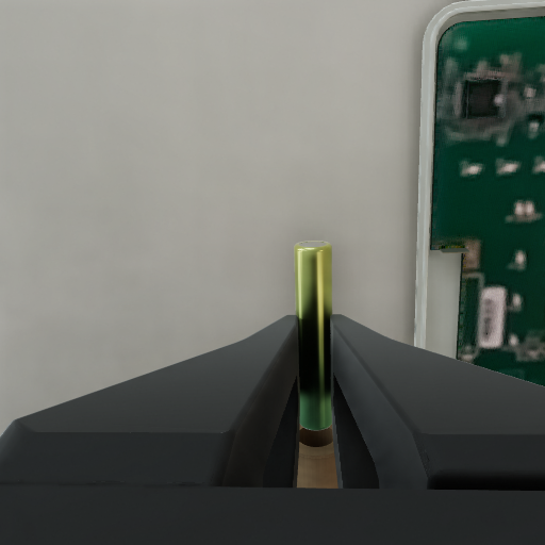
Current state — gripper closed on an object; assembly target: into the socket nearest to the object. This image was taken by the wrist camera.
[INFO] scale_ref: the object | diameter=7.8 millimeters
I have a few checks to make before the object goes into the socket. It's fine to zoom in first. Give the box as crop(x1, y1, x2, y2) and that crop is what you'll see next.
crop(200, 315, 430, 545)
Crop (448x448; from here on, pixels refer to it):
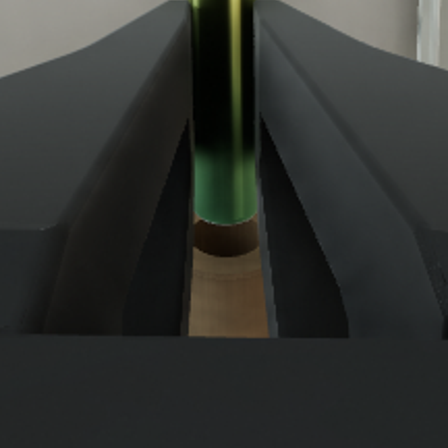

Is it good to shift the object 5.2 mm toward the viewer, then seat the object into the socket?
Not yet. That move goes the wrong way. Move the object 5.2 mm away from the viewer. Then guide it straight in.
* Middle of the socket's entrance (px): (226, 234)
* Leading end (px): (225, 214)
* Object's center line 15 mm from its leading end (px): (223, 94)
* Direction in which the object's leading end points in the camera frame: [0.04, 0.97, 0.26]
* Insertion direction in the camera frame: [0.05, 0.96, 0.29]
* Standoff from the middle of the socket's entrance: 6.2 mm
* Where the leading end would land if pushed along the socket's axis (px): (227, 260)
